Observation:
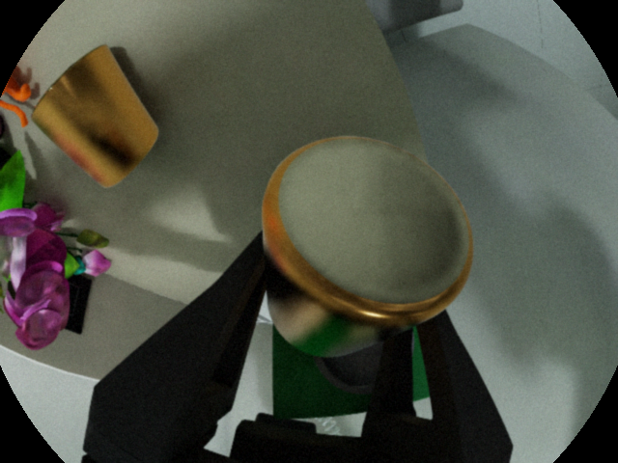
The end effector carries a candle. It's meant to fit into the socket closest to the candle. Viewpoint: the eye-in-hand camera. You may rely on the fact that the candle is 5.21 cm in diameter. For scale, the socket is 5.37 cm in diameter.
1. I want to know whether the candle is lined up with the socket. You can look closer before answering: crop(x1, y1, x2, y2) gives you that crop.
crop(210, 110, 480, 380)
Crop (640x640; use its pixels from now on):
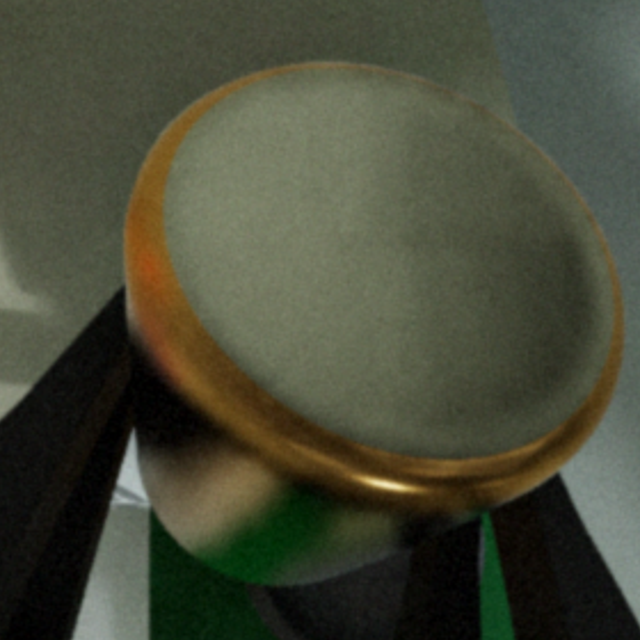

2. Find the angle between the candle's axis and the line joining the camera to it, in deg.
20°

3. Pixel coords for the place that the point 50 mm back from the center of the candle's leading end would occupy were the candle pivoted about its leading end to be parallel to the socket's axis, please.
[375, 292]

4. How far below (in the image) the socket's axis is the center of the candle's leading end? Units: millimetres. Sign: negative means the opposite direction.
-16

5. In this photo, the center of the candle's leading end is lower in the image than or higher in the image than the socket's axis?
Higher

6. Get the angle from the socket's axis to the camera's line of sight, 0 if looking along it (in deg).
21°

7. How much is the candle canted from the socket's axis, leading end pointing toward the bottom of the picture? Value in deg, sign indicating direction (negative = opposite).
-1

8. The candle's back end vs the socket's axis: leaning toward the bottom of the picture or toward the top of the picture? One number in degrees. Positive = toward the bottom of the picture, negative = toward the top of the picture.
1

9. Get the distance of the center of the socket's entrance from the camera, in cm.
13.4 cm

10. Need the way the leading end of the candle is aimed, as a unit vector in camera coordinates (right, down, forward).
[-0.10, 0.54, 0.84]

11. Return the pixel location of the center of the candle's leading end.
[282, 442]

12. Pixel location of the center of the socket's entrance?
[372, 545]

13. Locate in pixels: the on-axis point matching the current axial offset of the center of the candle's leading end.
[429, 523]
